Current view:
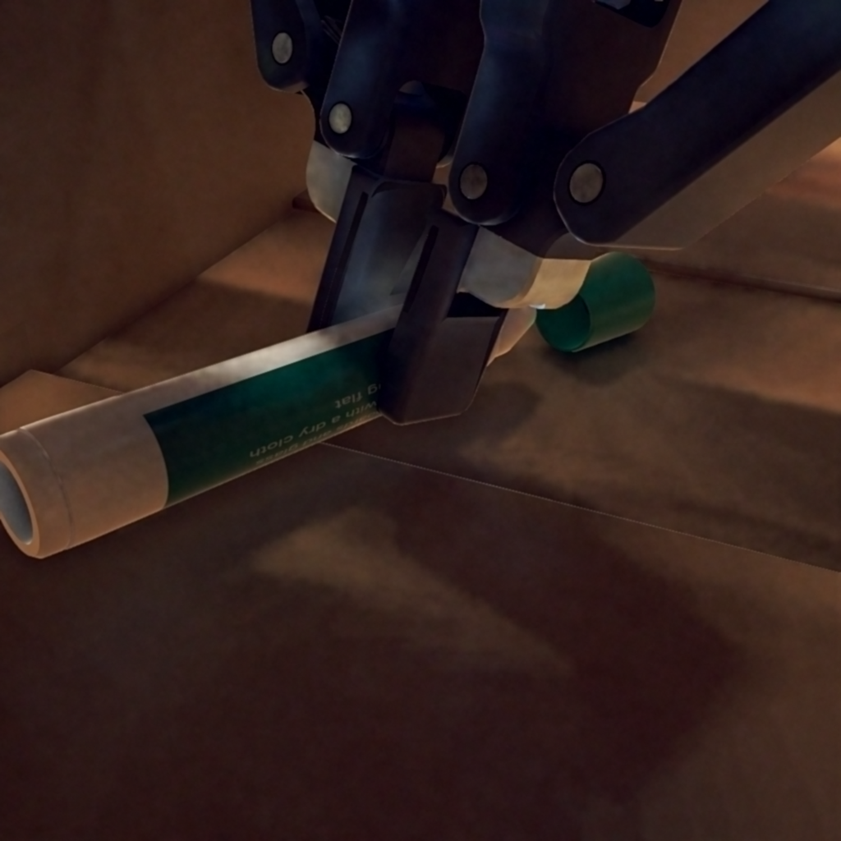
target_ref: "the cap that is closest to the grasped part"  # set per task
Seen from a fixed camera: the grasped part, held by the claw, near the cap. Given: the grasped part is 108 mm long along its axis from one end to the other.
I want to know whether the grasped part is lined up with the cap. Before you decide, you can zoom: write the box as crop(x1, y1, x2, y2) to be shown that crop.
crop(460, 210, 650, 400)
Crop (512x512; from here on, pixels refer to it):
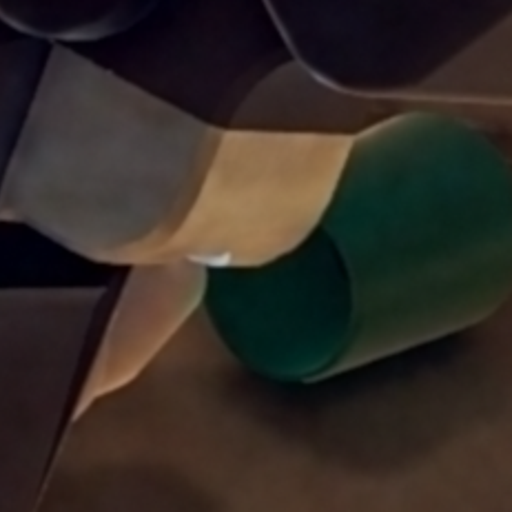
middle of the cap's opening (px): [276, 288]
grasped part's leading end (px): [165, 267]
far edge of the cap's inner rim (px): [212, 314]
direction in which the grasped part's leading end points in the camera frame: [0.70, -0.32, 0.64]
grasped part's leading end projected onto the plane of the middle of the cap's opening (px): [253, 231]
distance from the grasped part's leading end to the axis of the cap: 0.005 m
